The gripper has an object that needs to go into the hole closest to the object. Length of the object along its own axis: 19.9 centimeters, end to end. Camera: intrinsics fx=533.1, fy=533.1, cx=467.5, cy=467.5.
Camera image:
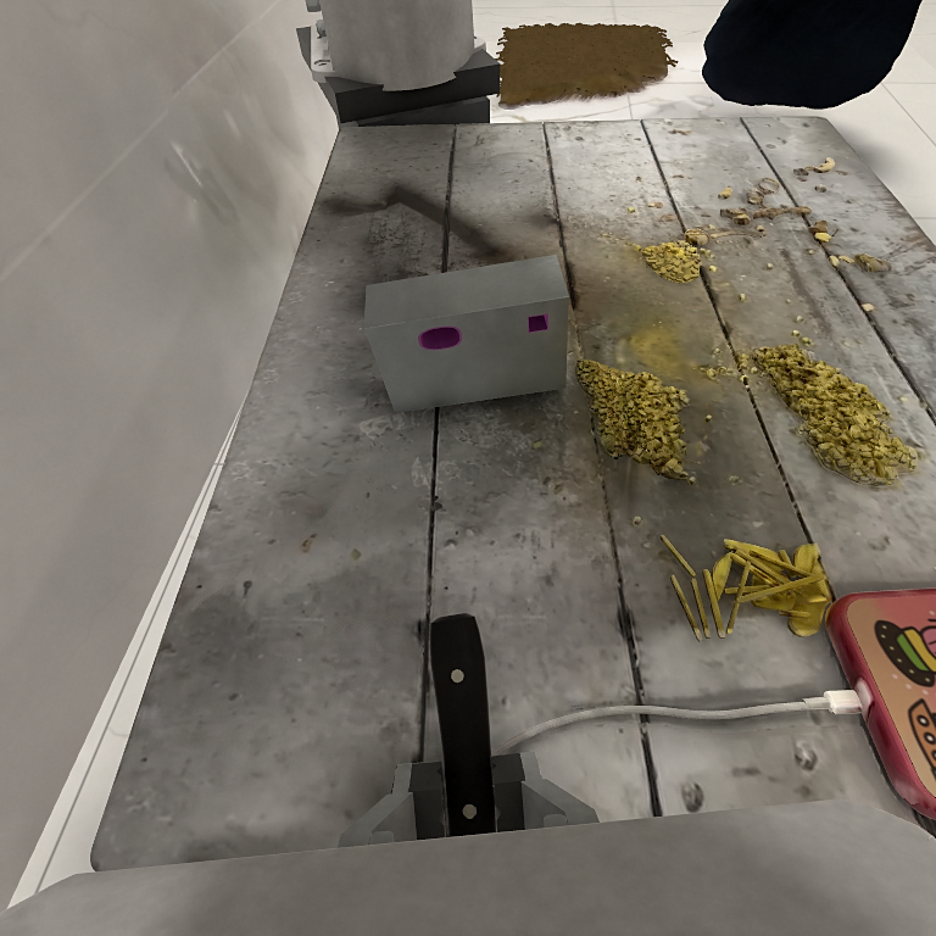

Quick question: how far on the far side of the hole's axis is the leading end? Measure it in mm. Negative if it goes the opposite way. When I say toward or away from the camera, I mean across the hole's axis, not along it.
3.6

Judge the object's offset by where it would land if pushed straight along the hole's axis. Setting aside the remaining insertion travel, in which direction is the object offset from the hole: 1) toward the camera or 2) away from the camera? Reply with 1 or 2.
2

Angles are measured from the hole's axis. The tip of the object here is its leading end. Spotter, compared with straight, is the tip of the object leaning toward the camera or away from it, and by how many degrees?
Toward the camera, 23°

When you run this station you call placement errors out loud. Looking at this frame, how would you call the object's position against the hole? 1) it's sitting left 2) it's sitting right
1

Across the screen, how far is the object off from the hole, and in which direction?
1.9 mm to the left
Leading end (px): (454, 613)
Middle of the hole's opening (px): (440, 338)
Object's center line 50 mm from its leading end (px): (466, 772)
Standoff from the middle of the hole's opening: 137.7 mm
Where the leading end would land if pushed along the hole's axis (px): (436, 344)
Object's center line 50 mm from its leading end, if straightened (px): (465, 779)
